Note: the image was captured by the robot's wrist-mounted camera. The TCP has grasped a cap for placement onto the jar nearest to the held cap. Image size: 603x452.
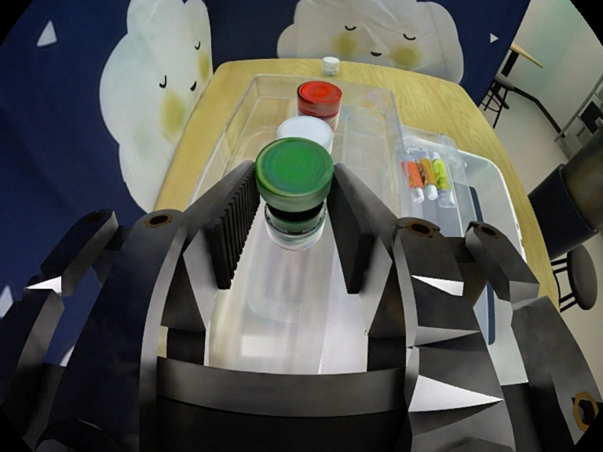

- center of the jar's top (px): (295, 198)
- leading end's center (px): (293, 180)
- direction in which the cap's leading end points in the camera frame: [-0.03, 0.44, 0.90]
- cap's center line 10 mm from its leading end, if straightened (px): (293, 165)
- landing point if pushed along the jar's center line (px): (294, 193)
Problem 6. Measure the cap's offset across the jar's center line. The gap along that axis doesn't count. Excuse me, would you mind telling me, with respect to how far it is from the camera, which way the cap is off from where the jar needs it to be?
Too far from the camera
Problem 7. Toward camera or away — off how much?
2.7 mm away from the camera.
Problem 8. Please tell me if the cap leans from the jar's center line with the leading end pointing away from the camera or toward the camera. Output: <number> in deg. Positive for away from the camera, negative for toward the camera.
0
